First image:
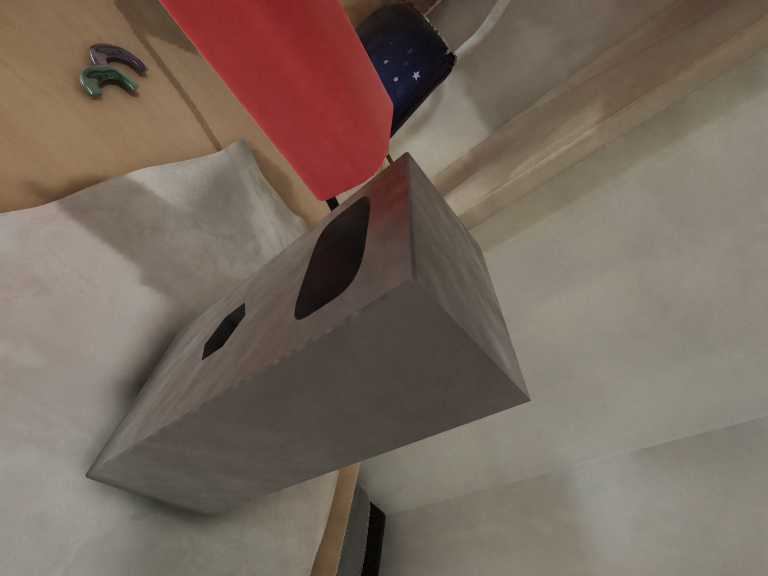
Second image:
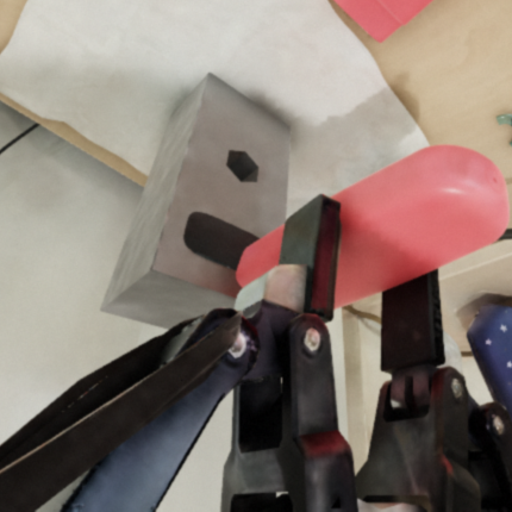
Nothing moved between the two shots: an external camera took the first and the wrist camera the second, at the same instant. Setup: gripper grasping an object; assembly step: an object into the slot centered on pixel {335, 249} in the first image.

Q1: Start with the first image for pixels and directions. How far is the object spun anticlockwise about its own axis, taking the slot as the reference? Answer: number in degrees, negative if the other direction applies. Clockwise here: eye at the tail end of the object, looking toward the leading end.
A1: -7.2
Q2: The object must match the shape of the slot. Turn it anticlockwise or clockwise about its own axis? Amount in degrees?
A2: anticlockwise, 7.2°
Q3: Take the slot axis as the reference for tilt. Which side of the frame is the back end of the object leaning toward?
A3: Right
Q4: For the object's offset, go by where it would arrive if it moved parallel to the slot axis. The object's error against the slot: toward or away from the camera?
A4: Away
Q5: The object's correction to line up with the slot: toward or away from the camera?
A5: Toward
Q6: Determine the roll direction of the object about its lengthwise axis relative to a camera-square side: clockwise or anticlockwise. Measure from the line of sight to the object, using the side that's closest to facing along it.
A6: clockwise
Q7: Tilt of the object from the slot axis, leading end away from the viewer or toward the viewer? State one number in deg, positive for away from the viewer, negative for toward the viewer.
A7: 10.4
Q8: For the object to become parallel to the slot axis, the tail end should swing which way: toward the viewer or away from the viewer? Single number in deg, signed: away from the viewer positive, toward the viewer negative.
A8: 10.4
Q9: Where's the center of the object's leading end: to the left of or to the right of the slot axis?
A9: right
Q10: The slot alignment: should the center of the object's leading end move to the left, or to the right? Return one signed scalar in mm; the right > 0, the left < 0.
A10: -22
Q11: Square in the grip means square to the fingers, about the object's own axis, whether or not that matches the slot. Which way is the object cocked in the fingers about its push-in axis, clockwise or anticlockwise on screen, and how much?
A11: clockwise, 3.5°
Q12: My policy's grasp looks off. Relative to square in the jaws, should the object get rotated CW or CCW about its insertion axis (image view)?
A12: CCW
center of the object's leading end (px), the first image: (357, 145)
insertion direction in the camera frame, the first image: [0.63, 0.61, 0.48]
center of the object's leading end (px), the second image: (282, 282)
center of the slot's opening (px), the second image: (230, 245)
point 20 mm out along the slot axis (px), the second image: (259, 225)
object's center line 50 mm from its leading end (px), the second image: (358, 244)
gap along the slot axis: 12 mm
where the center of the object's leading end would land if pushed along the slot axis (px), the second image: (265, 292)
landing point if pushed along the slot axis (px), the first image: (385, 179)
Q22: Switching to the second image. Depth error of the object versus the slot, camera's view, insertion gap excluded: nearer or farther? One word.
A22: farther
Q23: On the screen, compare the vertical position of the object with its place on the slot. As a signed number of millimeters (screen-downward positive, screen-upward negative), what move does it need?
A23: -25 mm
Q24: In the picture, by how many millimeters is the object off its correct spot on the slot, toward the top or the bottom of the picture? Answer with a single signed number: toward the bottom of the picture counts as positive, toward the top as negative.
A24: +25 mm
